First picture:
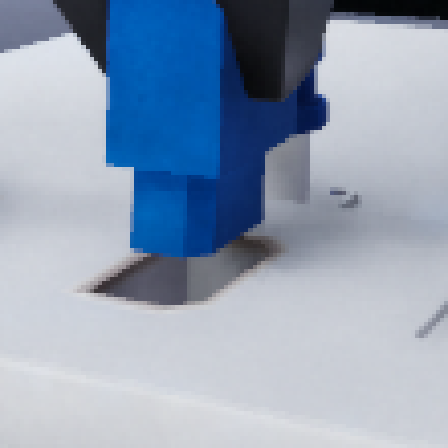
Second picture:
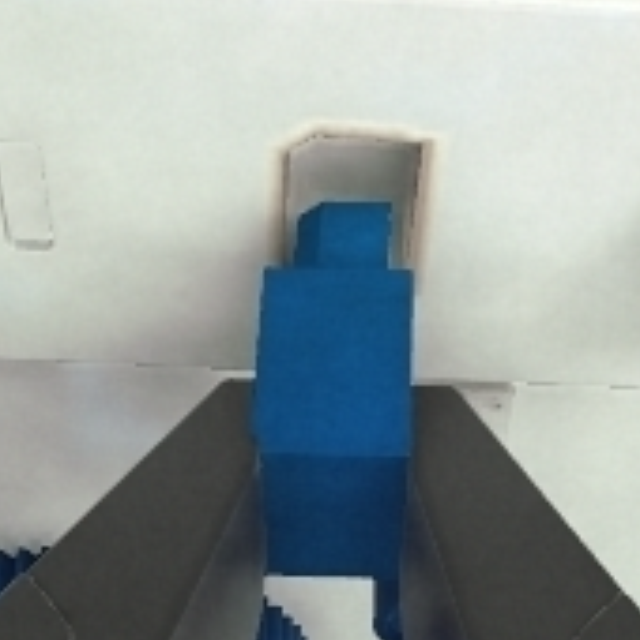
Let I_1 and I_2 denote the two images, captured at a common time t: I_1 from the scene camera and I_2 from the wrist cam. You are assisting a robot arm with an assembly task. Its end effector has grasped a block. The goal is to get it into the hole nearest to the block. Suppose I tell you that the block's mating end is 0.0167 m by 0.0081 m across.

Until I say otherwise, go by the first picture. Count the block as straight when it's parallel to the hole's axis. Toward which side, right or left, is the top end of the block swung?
right

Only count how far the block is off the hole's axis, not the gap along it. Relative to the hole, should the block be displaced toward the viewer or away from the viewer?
Toward the viewer

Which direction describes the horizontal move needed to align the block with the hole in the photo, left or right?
Left

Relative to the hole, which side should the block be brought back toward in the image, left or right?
Left

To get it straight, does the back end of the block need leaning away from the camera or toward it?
Toward the camera

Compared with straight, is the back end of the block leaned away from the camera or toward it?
Away from the camera
